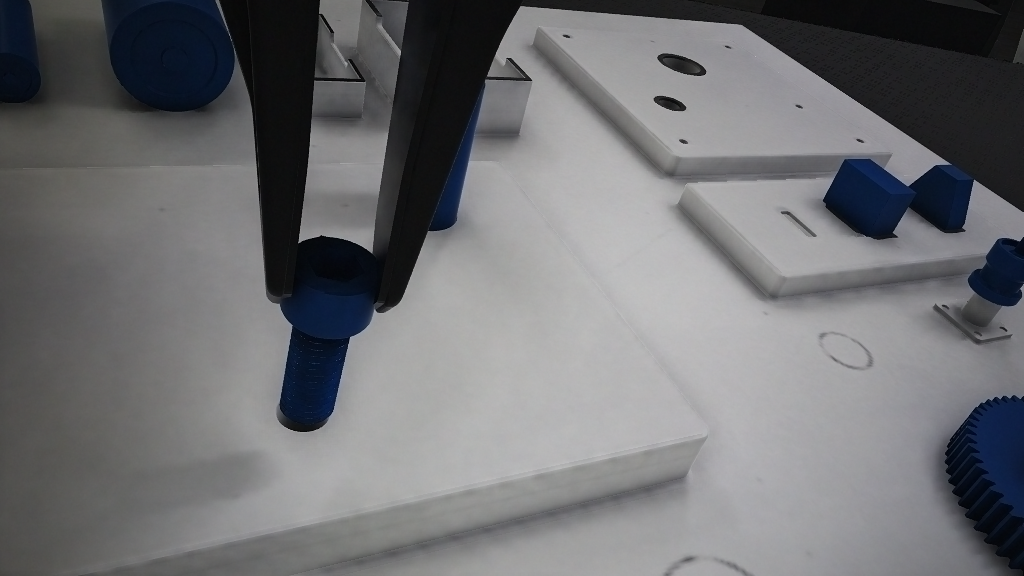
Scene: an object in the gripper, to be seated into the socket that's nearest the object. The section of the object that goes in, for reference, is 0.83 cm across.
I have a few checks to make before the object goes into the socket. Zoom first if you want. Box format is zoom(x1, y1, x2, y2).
zoom(50, 176, 450, 576)
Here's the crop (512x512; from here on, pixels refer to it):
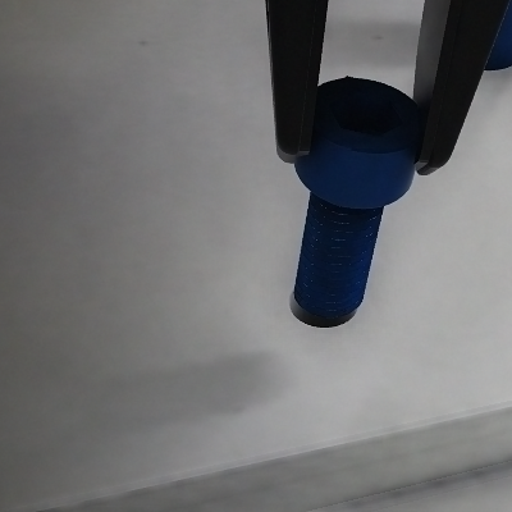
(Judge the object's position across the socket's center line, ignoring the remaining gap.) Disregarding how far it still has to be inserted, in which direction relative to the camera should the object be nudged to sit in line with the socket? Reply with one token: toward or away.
away
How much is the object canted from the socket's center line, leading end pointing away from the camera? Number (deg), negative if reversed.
+1.0
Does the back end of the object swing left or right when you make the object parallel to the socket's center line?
Left
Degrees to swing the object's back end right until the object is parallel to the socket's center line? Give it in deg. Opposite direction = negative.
-4.0
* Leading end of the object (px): x=328, y=294
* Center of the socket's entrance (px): x=324, y=301
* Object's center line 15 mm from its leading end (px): x=348, y=203
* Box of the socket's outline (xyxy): [289, 277, 358, 326]
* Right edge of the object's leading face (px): x=363, y=298
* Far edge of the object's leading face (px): x=331, y=269
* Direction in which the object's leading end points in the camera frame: [-0.30, 0.76, 0.58]
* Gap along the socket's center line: 12 mm
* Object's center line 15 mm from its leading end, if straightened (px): x=339, y=201
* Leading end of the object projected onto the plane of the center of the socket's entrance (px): x=321, y=361
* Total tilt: 4.2°
